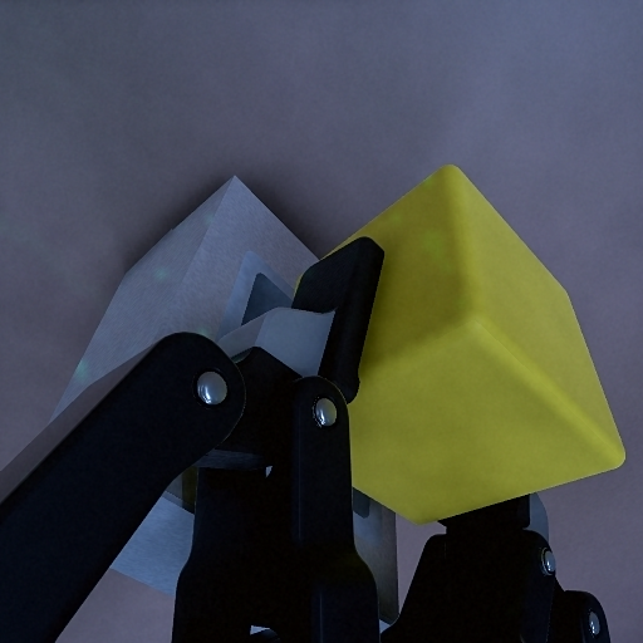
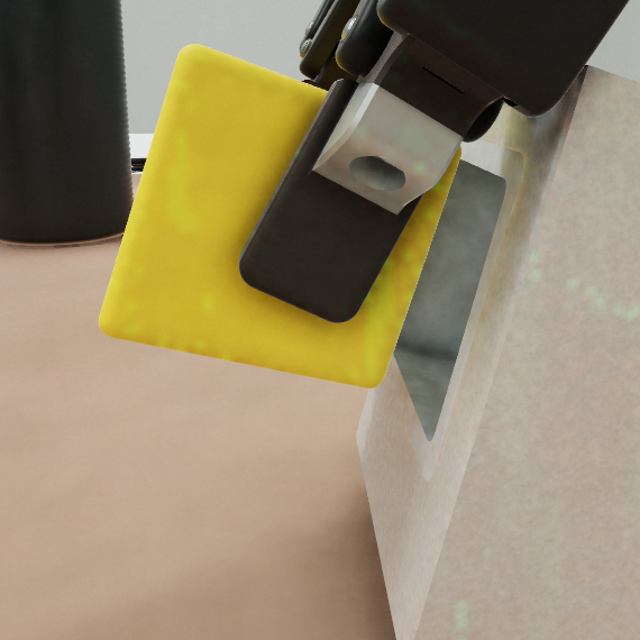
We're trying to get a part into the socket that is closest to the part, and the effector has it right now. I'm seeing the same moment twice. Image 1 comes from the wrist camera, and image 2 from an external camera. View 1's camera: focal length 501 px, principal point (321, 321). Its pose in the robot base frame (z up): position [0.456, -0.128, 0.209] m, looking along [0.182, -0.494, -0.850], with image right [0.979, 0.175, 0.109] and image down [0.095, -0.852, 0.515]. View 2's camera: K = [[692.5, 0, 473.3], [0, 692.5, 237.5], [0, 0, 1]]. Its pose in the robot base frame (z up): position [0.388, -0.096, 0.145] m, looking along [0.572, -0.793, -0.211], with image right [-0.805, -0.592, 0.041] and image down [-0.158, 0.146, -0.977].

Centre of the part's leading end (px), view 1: (352, 396)
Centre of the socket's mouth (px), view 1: (310, 388)
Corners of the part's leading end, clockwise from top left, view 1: (295, 277), (412, 371), (416, 529), (258, 435)
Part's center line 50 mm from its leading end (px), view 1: (534, 301)
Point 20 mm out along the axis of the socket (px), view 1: (370, 356)
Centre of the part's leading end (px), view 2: (394, 242)
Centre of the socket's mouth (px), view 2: (438, 279)
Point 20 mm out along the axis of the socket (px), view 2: (348, 259)
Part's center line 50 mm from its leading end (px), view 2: (153, 172)
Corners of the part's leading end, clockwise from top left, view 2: (403, 127), (469, 144), (382, 393), (340, 312)
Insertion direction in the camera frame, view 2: [0.93, 0.22, 0.30]
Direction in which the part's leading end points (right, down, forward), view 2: [0.88, 0.27, 0.39]
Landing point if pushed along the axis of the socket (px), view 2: (439, 253)
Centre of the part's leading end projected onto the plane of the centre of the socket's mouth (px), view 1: (321, 412)
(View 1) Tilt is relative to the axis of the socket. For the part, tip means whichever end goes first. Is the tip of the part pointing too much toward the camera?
No
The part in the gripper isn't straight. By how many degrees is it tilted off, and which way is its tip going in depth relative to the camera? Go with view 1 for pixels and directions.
6°, tip away from the camera
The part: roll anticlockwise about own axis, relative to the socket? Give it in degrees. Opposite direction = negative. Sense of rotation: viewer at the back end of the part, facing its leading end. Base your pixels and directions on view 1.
1
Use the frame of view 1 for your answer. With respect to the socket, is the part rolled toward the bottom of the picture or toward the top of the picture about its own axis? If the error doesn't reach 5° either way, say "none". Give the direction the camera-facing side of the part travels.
none
